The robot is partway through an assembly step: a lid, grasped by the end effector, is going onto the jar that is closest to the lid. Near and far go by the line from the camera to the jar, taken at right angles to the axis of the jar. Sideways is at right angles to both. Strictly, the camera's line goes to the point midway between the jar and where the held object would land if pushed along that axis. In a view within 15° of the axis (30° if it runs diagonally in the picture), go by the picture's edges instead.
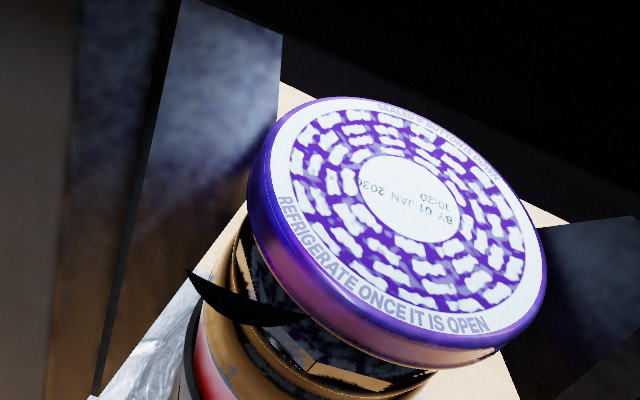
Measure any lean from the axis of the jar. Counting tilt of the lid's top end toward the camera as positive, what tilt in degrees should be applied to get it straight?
4°
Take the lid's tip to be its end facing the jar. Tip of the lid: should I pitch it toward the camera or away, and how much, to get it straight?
Away, 4°
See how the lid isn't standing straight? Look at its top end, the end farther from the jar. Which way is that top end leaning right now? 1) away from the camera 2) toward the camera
1
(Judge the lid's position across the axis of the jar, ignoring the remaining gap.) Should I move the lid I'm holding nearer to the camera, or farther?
I should move it nearer.
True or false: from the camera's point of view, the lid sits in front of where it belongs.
False
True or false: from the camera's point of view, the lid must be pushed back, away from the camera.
False
